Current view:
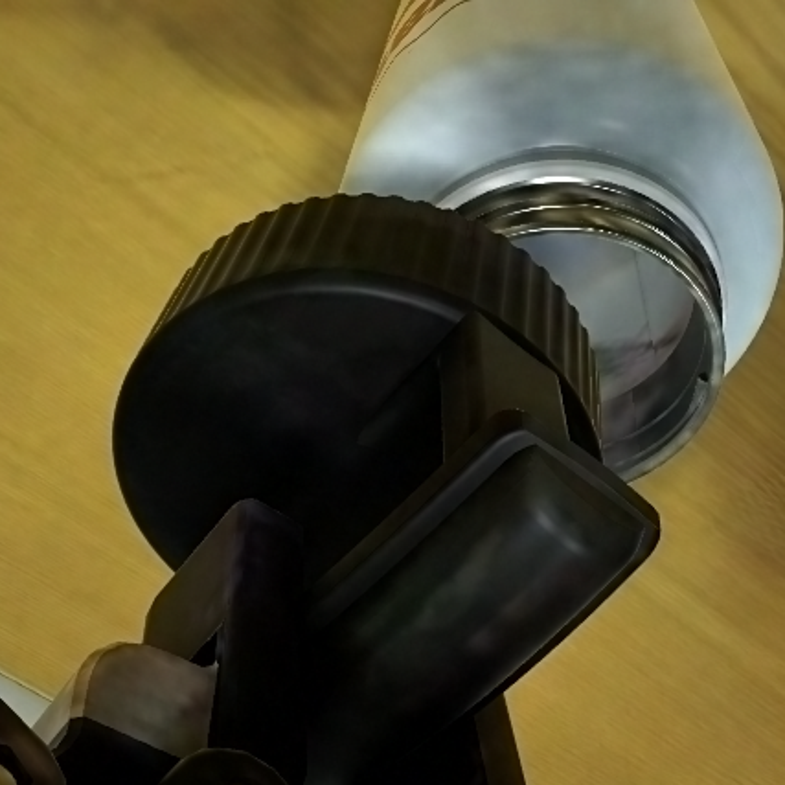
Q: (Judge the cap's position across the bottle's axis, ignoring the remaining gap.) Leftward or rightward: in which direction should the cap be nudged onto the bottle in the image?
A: Rightward
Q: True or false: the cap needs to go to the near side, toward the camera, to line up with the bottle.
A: False
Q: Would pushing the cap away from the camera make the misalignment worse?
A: No
